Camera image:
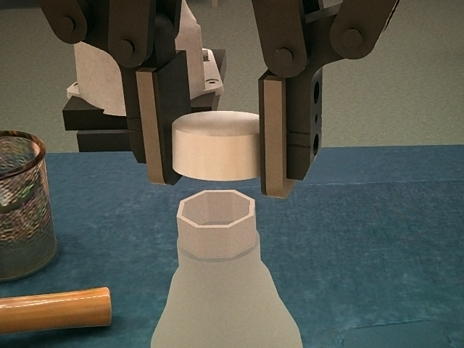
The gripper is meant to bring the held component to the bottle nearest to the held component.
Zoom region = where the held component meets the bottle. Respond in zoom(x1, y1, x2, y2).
zoom(140, 90, 330, 280)
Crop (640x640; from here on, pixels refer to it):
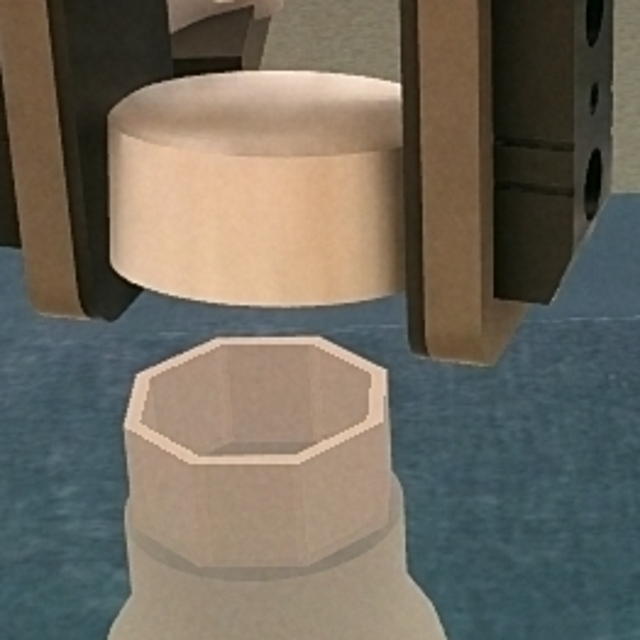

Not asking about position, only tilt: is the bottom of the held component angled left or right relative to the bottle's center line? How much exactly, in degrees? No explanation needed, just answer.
4° left

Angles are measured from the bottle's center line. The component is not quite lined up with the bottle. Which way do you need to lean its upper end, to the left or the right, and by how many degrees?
To the left, 4°

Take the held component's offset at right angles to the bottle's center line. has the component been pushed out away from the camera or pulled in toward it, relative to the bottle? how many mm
pushed out away from the camera, 3.2 mm

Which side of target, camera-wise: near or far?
Far.

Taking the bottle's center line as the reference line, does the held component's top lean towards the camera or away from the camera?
away

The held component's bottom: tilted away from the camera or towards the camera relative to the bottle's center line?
towards

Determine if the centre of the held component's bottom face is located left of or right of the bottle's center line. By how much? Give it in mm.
2.9 mm right

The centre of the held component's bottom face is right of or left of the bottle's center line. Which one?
right
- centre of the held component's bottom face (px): (279, 256)
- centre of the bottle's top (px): (257, 397)
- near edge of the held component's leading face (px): (286, 306)
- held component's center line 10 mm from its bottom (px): (279, 148)
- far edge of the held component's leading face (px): (273, 211)
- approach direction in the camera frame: [0.06, 0.89, 0.45]
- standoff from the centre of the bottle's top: 12.6 mm
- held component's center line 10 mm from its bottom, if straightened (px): (272, 155)
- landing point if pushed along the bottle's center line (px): (287, 378)
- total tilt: 11°
